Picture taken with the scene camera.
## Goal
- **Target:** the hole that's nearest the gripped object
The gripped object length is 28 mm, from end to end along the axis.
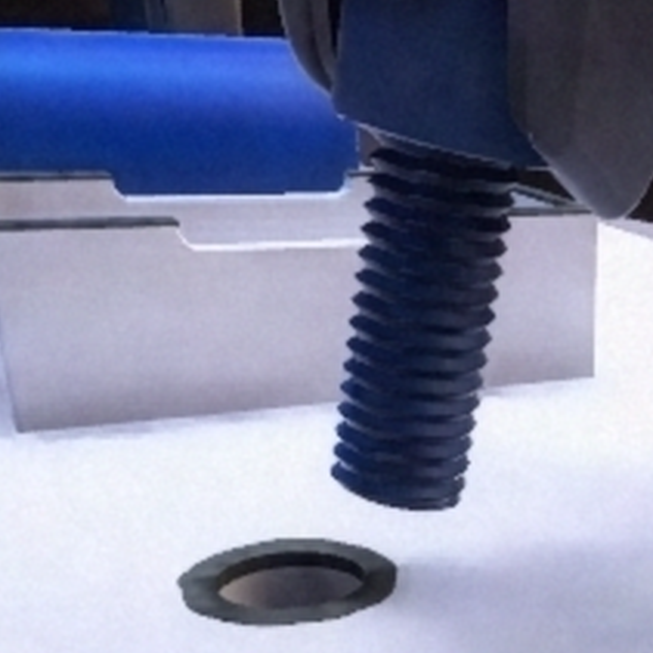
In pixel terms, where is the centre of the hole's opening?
(290, 578)

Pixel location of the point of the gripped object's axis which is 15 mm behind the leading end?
(435, 235)

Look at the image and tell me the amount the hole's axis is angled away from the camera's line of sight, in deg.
67°

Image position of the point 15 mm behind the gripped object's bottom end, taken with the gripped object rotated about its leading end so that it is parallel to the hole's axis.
(382, 228)

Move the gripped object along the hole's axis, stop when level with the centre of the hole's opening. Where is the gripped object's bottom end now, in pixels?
(401, 571)

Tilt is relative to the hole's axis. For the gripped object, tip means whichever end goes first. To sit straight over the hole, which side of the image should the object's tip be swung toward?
Right

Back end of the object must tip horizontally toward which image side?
Left

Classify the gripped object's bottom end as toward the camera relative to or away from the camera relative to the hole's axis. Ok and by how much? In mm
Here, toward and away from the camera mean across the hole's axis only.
Away, 0.3 mm

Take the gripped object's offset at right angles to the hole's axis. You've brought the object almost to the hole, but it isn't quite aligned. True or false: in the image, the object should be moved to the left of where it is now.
True

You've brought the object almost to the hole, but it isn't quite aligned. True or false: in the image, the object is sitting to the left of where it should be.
False
